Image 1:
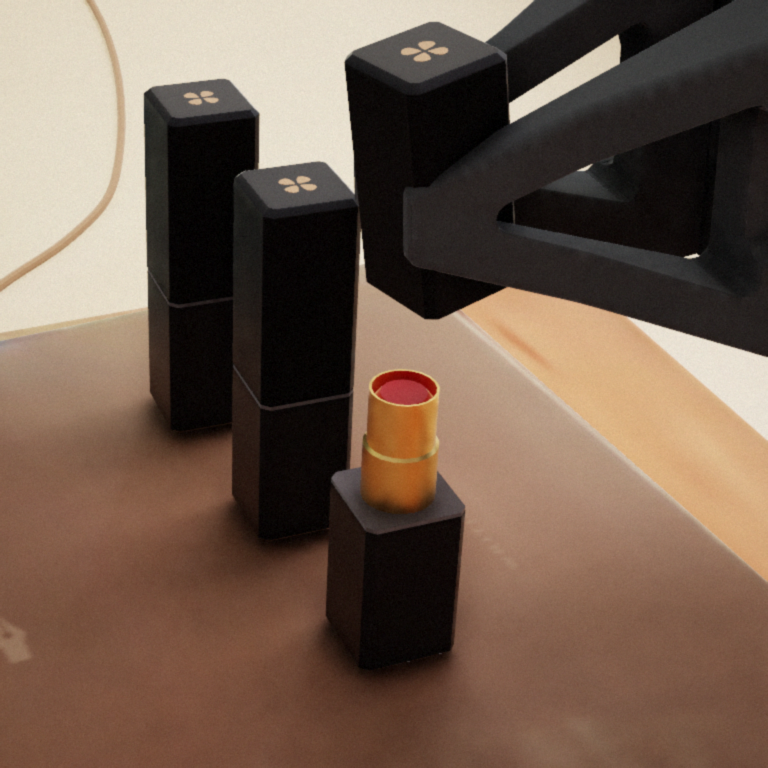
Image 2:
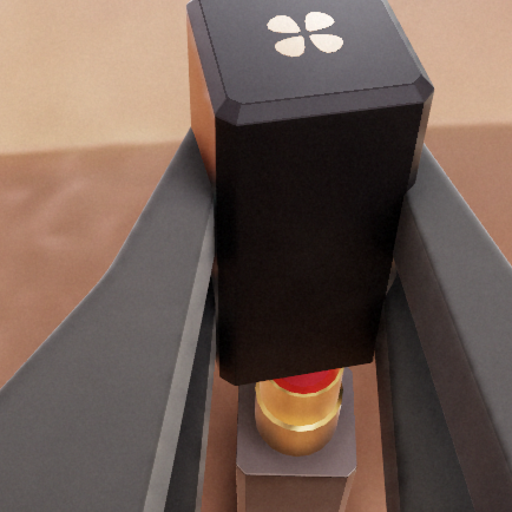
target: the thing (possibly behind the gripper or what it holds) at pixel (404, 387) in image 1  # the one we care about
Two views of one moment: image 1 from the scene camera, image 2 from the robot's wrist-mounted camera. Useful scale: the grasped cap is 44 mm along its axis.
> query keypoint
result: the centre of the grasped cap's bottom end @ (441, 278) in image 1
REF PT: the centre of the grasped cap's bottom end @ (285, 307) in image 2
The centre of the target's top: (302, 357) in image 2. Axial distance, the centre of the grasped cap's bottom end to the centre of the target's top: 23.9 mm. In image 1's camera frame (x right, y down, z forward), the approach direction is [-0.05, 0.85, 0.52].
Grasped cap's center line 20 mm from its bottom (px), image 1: (434, 179)
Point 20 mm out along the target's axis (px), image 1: (410, 292)
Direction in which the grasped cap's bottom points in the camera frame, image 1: [0.08, 0.83, 0.56]
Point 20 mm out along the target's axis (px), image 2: (309, 292)
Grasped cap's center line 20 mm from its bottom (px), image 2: (292, 202)
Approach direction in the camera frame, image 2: [-0.01, 0.60, 0.80]
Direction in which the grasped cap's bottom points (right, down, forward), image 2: [-0.02, 0.71, 0.71]
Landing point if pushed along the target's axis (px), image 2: (280, 383)
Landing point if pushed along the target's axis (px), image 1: (433, 392)

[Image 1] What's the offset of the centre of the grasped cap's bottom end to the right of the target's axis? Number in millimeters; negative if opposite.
+5.5

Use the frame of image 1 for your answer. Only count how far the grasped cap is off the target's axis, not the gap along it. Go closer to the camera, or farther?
Farther.

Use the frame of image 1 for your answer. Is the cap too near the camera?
Yes

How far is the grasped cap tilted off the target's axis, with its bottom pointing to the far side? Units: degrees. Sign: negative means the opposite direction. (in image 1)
+3

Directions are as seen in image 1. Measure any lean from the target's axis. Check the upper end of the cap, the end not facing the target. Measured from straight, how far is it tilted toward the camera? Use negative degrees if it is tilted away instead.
3°

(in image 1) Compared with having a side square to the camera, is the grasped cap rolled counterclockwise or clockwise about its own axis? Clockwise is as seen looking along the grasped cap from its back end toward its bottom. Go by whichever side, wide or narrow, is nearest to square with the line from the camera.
Counterclockwise

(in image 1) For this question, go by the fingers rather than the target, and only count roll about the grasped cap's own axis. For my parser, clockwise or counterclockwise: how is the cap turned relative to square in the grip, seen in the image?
counterclockwise
